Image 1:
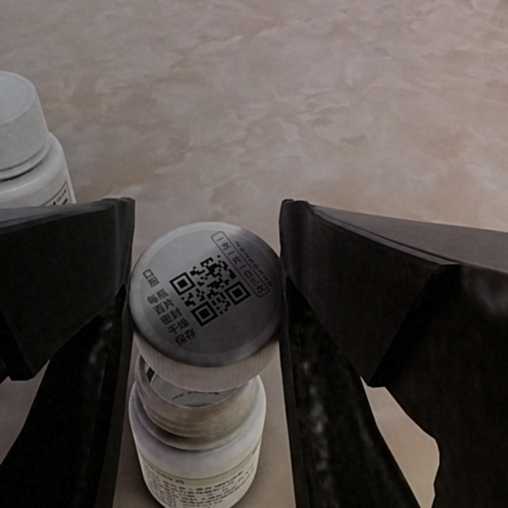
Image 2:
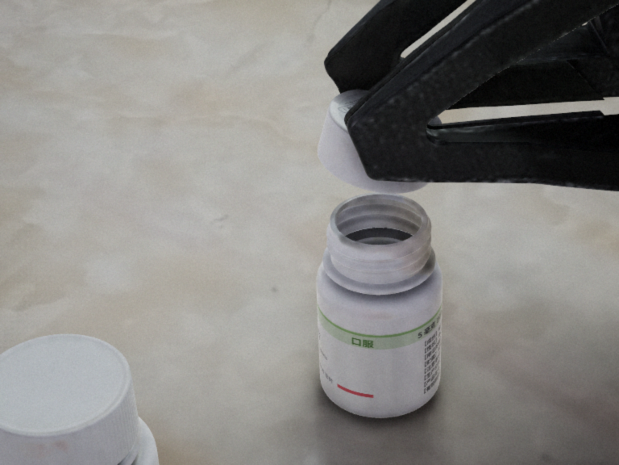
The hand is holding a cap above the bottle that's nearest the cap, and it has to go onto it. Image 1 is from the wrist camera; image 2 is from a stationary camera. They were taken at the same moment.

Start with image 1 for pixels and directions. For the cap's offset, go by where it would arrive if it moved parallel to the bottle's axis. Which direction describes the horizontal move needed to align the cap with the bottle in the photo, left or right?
Left
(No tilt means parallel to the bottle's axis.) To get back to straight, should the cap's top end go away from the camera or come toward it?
Away
